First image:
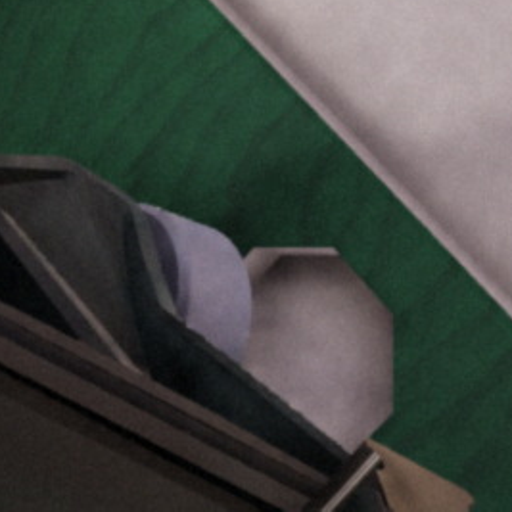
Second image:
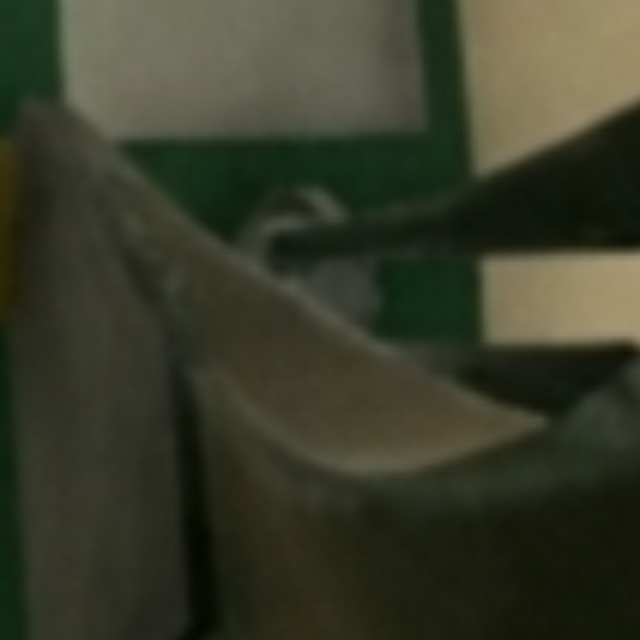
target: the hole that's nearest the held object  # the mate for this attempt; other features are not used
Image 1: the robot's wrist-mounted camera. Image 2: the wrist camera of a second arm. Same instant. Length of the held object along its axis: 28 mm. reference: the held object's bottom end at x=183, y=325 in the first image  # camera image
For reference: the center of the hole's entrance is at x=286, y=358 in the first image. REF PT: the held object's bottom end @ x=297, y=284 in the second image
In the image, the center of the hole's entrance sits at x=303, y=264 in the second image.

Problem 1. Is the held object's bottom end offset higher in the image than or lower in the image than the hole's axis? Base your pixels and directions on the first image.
higher

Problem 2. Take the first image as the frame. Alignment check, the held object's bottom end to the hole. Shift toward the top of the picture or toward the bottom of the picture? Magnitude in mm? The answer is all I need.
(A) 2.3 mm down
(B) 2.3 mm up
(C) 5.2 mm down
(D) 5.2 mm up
A

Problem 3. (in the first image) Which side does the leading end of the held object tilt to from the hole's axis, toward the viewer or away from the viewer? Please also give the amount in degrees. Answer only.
toward, 16°

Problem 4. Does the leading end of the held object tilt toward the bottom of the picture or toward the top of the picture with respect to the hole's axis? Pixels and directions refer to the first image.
down

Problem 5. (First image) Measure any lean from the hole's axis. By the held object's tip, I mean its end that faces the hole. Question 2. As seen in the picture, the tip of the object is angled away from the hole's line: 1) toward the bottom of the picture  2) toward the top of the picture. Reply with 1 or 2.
1

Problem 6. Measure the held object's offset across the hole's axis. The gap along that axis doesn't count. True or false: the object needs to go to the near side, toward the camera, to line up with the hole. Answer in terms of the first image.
True

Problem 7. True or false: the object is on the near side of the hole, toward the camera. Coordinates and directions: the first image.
False
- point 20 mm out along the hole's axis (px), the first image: x=209, y=347
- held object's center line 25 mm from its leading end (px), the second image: x=332, y=292
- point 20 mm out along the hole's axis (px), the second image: x=358, y=256
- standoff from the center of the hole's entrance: 11.6 mm
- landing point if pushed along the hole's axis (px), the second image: x=267, y=287
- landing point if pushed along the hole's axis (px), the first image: x=228, y=331

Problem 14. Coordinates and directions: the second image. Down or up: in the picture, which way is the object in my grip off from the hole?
down
